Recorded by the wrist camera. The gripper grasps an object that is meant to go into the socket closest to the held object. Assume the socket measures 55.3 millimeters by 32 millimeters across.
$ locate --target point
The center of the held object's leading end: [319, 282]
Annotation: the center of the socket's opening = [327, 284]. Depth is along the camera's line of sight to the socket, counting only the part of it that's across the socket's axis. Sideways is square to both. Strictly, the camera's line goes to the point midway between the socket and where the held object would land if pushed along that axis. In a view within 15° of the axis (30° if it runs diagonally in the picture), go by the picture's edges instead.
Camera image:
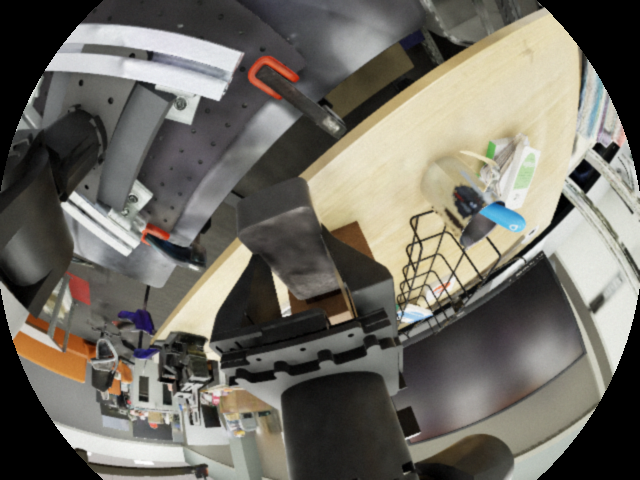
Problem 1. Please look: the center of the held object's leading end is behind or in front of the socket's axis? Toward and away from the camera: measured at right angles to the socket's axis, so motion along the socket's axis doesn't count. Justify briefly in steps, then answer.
Leading end at [319, 282], socket at [327, 284]
Gap along the axis ≈ 4.6 mm
Pushed straight in, it lands at [321, 283]
Its miss has a component of 4.3 px away from the viewer
Scale that way ≈ 0.79 px/mm
Offset = 4.3 / 0.79 = 5.4 mm
Answer: Behind

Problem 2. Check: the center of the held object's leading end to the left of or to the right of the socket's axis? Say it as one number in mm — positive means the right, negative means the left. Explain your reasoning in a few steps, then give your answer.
Leading end at [319, 282], socket at [327, 284]
Gap along the axis ≈ 4.6 mm
Pushed straight in, it lands at [321, 283]
Its miss has a component of 4.3 px to the left
Scale that way ≈ 0.93 px/mm
Offset = 4.3 / 0.93 = 4.6 mm
Answer: -4.6

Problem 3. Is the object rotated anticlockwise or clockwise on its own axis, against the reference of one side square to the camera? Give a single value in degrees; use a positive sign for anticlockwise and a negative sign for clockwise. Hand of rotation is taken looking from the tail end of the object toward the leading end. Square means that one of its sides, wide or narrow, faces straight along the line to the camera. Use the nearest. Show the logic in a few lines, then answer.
Across its leading end, its midline runs from [300, 288] to [339, 275]
Square to the camera, that would run from [302, 293] to [337, 270]
So it's rolled about 16° clockwise
Answer: -16

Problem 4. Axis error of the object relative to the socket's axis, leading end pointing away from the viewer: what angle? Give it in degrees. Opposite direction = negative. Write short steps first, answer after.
Leading end at [319, 282]
50 mm back along its center line: [305, 260]
If it were straight, that would be at [301, 258]
The difference has a component of 4.1 px toward the viewer
At about 0.88 px/mm, that's 4.1 / 0.88 = 4.7 mm
Its tail end leans asin(4.7 / 50) = 5° that way, so its leading end points away from the viewer
Answer: 5

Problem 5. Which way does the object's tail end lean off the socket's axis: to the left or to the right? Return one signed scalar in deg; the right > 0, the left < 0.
3

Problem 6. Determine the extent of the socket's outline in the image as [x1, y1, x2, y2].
[301, 264, 352, 303]

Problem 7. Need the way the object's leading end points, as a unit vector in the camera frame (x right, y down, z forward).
[0.24, 0.54, 0.81]

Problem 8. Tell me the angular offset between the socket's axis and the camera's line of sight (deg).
30

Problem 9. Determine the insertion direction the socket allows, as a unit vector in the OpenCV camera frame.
[0.33, 0.56, 0.76]

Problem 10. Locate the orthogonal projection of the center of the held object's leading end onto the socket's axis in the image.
[325, 282]
